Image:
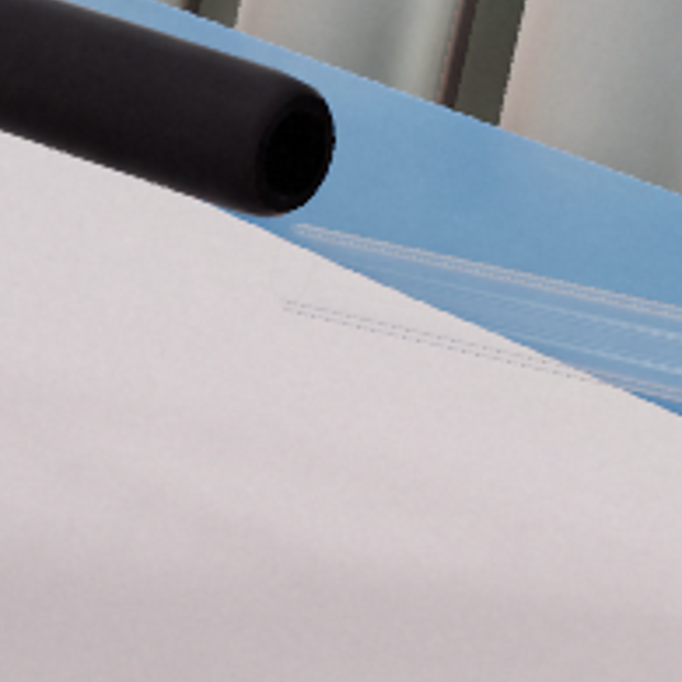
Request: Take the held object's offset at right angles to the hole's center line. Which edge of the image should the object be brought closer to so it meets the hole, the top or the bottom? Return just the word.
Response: top

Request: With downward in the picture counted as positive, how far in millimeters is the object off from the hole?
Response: +6.7 mm

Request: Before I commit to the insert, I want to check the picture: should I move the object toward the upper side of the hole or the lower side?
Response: Move it toward the upper side in the picture.

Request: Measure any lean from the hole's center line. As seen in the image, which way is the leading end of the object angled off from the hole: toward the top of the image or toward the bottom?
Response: bottom

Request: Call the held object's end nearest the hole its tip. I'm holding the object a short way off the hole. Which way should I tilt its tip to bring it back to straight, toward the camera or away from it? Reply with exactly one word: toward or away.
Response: away

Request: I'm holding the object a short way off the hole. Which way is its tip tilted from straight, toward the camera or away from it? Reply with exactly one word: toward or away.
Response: toward

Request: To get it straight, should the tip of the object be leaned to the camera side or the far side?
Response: Lean it 6° to the far side.
